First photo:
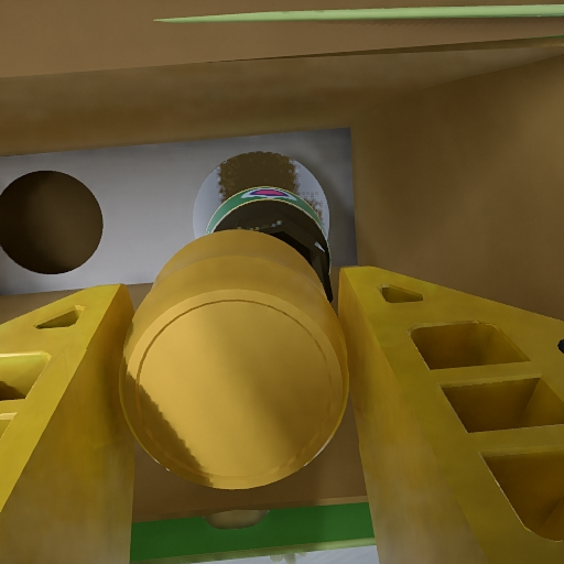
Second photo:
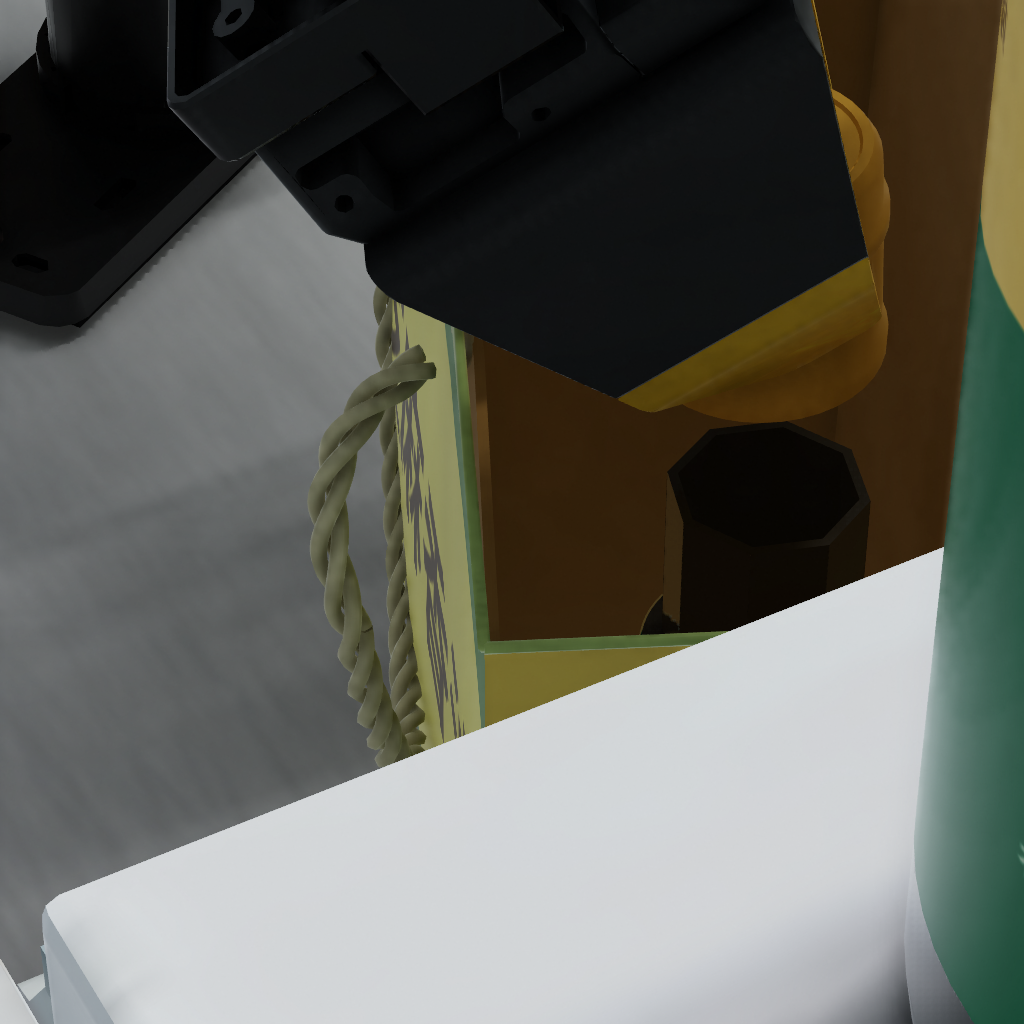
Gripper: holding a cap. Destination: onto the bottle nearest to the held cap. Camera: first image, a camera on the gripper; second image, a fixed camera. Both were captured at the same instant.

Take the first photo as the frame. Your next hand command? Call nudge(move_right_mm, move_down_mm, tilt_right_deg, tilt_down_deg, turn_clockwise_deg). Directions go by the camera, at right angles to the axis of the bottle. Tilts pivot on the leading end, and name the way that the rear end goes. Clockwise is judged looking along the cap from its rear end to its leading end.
nudge(6.8, -1.4, 0, -3, 0)
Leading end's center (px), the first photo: [238, 316]
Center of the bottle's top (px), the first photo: [271, 286]
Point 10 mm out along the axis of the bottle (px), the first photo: [272, 296]
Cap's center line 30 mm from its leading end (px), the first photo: [235, 381]
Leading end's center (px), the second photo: [762, 341]
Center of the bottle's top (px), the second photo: [768, 485]
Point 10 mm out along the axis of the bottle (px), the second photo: [772, 431]
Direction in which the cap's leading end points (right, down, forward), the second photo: [0.06, 0.74, 0.68]
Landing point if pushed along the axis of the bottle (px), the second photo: [756, 453]
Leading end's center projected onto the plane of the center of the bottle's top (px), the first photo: [240, 293]

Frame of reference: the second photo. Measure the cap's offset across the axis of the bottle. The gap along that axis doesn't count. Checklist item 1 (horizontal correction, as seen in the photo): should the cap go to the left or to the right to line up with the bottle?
Right

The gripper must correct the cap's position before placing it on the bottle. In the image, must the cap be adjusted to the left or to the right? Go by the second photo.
To the right
